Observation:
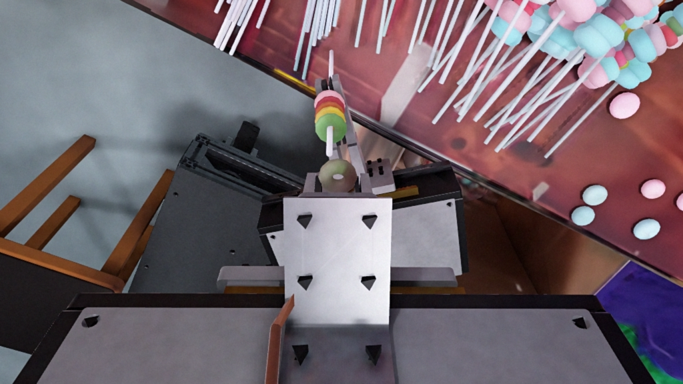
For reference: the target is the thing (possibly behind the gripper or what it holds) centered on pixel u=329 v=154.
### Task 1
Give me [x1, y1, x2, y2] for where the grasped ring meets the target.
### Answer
[300, 110, 400, 210]
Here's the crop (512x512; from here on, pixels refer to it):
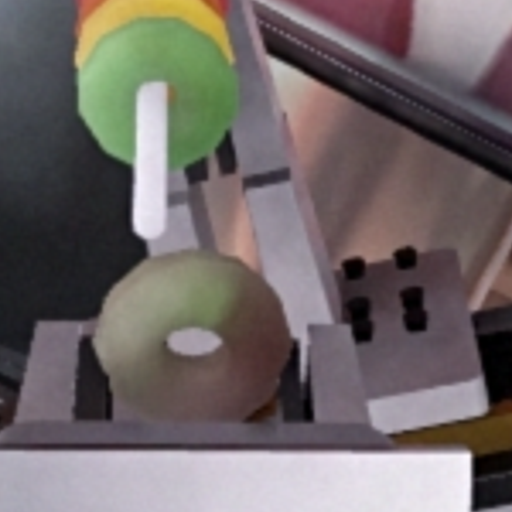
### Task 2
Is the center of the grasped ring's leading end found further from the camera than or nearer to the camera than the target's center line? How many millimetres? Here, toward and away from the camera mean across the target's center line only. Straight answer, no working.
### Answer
0 mm
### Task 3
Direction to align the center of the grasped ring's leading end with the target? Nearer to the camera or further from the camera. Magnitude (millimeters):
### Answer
0 mm
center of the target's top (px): (148, 226)
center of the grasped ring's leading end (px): (193, 320)
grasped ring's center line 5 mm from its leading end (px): (193, 348)
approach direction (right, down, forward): [0.00, -0.56, 0.83]
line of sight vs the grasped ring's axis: 32°
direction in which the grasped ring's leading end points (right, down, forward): [0.00, -0.56, 0.83]
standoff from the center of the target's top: 17 mm
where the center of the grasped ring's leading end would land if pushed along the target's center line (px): (194, 230)
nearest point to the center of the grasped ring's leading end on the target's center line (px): (144, 316)
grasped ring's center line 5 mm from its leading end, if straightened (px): (193, 348)
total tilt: 0°
